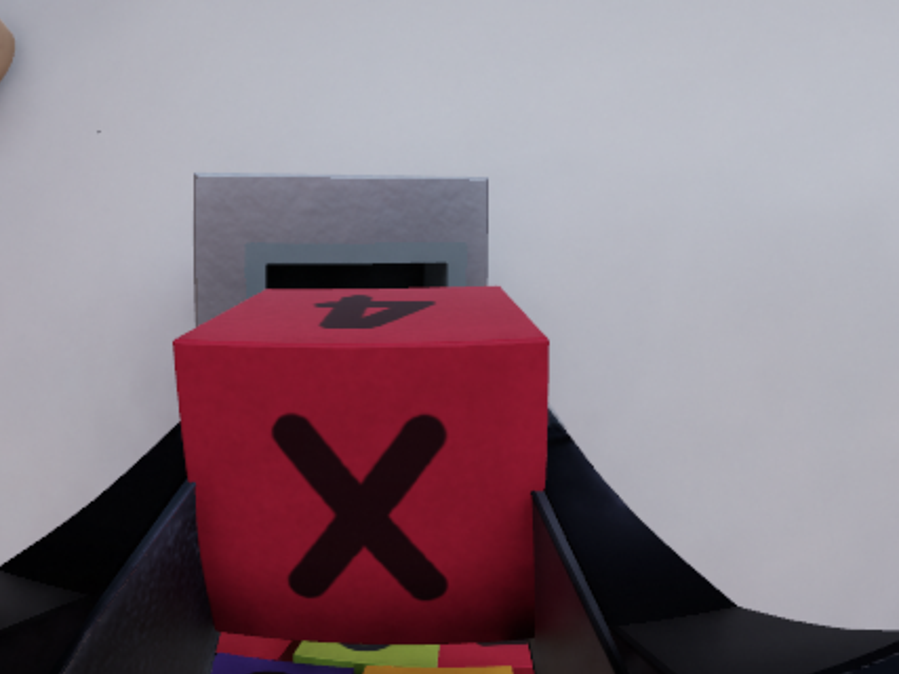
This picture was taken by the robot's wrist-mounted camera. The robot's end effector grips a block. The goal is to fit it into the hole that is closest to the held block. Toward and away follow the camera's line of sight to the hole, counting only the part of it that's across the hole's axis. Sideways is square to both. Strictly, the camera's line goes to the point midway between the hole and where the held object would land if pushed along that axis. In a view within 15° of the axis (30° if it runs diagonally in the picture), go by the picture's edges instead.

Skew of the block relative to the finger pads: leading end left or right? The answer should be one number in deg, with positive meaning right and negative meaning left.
0

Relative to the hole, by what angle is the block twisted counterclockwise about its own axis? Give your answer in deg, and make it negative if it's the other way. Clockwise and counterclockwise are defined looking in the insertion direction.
2

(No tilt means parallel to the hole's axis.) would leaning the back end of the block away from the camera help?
yes

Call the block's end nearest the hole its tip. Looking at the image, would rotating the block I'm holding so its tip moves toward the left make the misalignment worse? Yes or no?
No
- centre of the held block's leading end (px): (384, 401)
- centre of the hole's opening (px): (358, 353)
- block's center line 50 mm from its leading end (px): (362, 515)
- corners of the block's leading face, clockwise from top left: (264, 288), (500, 285), (499, 499), (279, 499)
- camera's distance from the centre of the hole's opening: 17.2 cm
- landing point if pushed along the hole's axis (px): (356, 354)
